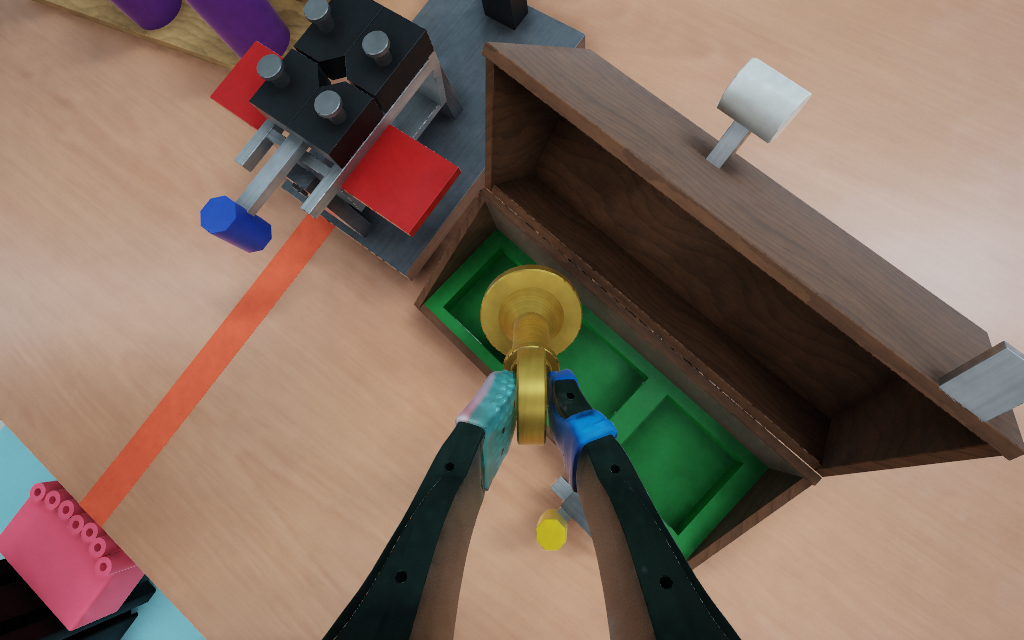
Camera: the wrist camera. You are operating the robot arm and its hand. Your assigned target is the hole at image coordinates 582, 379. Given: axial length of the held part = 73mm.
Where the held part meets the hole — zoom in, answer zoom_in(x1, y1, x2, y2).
zoom_in(340, 0, 860, 520)
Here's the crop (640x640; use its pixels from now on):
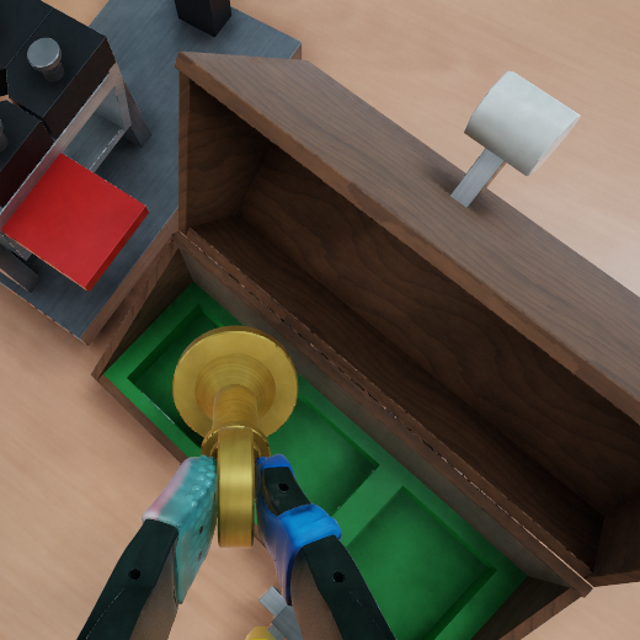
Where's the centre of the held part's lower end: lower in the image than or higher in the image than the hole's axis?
higher
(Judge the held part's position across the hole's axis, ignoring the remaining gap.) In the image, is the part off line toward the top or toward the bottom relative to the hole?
Toward the top
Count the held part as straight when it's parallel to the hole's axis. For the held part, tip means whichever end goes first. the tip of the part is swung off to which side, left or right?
left
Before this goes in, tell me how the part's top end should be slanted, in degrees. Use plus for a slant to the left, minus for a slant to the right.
+4°
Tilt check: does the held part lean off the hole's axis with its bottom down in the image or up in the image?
up
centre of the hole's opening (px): [298, 466]
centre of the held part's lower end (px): [235, 383]
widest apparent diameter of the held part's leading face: 122 px
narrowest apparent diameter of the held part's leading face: 111 px
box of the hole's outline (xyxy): [219, 388, 380, 549]
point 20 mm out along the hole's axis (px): [299, 462]
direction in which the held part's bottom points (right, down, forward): [0.03, -0.43, 0.90]
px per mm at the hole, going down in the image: 2.6
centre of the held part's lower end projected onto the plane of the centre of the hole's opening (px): [245, 405]
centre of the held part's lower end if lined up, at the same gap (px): [299, 456]
